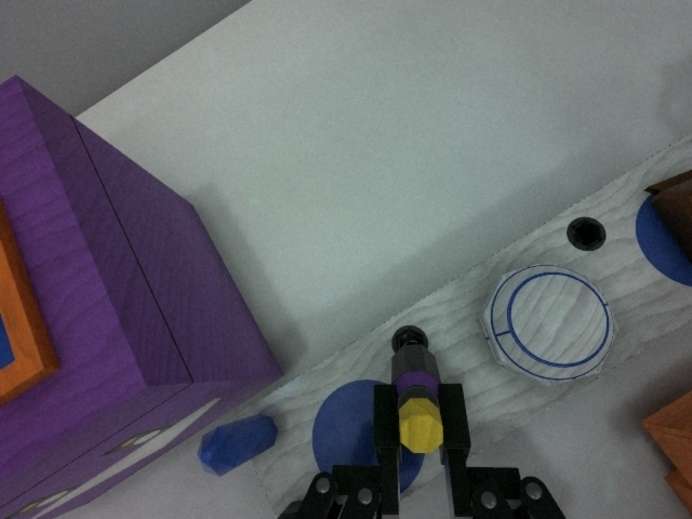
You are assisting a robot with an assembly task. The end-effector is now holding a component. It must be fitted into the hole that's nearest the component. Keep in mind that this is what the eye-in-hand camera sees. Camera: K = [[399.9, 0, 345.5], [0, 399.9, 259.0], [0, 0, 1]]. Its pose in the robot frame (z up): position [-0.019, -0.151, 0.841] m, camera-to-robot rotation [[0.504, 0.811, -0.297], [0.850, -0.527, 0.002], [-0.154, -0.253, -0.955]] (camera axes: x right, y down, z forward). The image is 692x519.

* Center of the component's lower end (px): (411, 348)
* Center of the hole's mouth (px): (409, 343)
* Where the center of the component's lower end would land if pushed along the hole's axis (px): (411, 349)
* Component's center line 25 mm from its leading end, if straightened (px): (412, 344)
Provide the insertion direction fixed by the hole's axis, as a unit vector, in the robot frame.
[0.00, 0.00, -1.00]
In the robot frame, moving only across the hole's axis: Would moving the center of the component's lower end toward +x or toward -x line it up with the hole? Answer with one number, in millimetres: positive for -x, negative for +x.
+2.2
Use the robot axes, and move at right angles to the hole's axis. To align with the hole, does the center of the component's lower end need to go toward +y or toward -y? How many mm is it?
0.5 mm +y
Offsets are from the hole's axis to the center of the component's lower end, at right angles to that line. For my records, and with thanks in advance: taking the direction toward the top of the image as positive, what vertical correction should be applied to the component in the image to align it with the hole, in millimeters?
+2.2 mm
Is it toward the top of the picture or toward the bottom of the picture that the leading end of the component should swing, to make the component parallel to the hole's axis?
Down
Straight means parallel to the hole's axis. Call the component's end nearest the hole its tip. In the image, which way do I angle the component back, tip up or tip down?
Tip down
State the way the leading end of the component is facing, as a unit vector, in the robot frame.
[-0.38, 0.20, -0.91]
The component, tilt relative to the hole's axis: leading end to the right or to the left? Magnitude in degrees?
1° left
